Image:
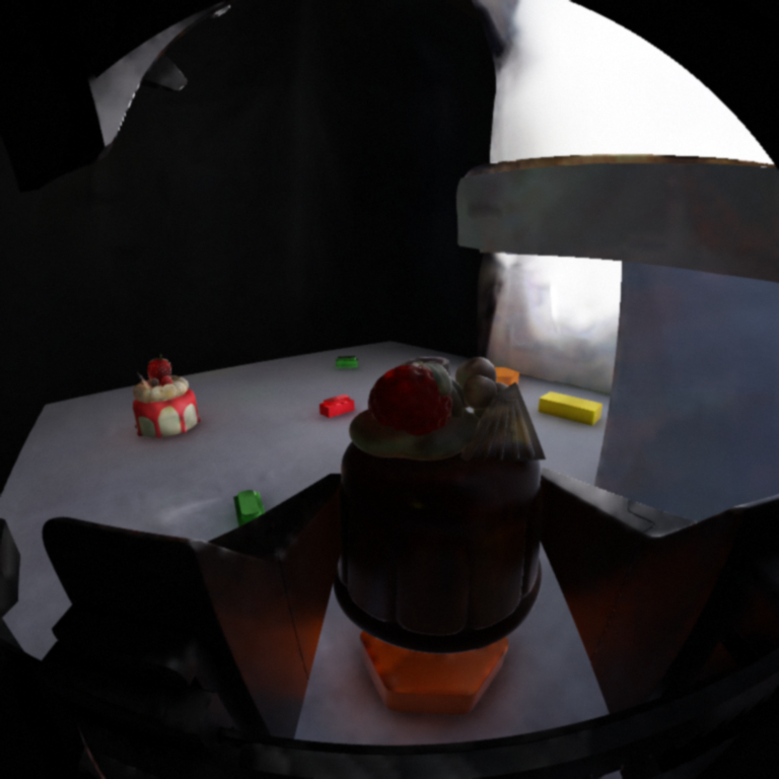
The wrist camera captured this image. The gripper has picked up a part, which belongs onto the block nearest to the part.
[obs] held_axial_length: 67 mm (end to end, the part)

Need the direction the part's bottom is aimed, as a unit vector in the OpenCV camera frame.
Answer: [0.02, 0.96, 0.28]

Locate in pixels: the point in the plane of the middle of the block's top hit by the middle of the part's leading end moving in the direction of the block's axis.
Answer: (434, 632)

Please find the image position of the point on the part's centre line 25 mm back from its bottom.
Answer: (442, 509)

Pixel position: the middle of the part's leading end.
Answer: (439, 574)

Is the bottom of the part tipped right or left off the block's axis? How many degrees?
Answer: Right, 1 degree

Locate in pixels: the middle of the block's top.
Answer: (434, 639)

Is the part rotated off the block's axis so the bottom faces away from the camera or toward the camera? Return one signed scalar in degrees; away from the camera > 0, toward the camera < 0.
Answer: 0

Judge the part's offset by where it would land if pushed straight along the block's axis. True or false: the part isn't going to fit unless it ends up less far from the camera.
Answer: True

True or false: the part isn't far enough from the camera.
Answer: False

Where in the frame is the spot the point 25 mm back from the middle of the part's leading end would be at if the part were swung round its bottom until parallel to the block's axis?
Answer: (443, 509)
